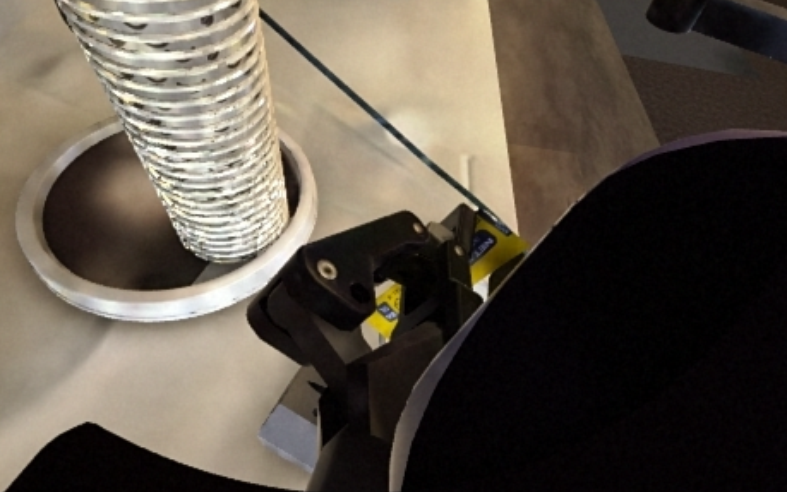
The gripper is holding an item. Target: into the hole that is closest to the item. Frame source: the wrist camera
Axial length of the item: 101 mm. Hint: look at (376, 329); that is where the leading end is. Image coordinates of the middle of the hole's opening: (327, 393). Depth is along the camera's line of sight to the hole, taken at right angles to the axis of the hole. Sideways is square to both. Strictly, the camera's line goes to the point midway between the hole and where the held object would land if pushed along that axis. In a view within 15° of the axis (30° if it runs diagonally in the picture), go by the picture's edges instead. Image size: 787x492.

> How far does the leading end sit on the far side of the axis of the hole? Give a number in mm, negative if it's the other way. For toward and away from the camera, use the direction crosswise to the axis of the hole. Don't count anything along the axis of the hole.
-2
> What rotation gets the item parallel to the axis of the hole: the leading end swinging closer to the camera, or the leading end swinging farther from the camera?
Closer
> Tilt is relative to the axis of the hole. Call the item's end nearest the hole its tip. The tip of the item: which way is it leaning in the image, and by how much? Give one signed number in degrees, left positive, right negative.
9.3°
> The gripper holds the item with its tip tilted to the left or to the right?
The tip is tilted to the left.
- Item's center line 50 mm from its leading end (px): (434, 283)
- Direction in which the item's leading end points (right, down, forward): [-0.65, 0.59, 0.48]
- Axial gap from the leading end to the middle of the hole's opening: 68 mm
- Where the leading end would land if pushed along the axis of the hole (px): (324, 394)
